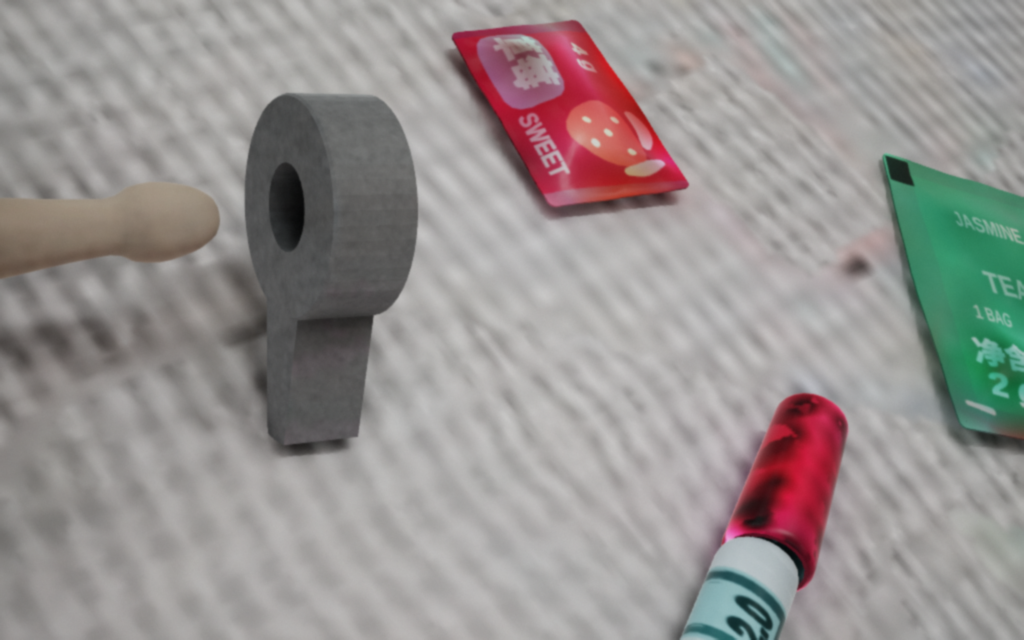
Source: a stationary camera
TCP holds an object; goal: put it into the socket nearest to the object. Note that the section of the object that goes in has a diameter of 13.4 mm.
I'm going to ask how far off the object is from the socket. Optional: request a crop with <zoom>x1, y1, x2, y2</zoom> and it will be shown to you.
<zoom>0, 0, 440, 440</zoom>
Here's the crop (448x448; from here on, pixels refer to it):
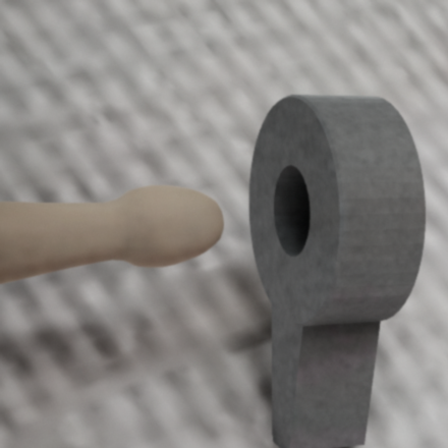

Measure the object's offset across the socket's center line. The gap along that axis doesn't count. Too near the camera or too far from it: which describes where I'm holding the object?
Too far from it.

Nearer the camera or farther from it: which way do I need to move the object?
Nearer the camera.

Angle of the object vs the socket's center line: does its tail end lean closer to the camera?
No

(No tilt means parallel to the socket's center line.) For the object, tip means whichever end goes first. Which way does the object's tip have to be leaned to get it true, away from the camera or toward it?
Away
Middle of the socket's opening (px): (291, 211)
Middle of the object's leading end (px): (221, 219)
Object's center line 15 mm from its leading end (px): (132, 228)
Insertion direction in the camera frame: [0.85, -0.06, 0.52]
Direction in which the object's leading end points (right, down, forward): [0.88, -0.13, 0.46]
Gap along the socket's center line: 11.2 mm
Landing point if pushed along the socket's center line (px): (283, 218)
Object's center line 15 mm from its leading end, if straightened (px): (133, 221)
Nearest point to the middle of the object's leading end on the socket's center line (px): (228, 212)
